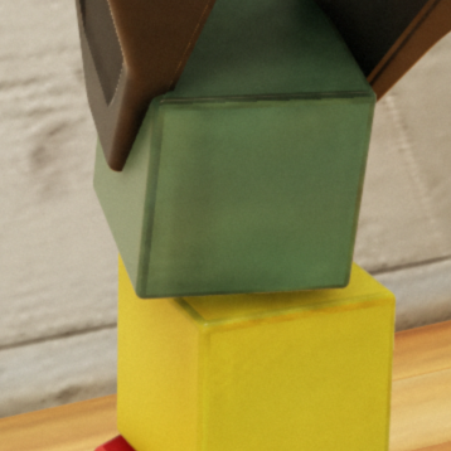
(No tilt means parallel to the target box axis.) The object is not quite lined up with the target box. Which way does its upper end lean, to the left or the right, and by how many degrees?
To the right, 4.7°
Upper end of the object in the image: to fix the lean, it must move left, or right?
left
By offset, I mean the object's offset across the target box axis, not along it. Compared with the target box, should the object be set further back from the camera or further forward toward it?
Further back
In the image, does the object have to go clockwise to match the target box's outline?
No.
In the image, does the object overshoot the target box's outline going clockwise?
Yes.
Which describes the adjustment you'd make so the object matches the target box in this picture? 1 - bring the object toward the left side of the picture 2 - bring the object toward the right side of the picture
2
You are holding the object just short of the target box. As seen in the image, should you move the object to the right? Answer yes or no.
Yes
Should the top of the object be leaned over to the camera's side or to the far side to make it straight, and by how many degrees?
To the far side, 9.3 degrees.
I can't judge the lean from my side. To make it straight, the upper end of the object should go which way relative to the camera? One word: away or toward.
away
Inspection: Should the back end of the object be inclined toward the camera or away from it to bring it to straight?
The back end should be inclined 9.3° away from the camera.
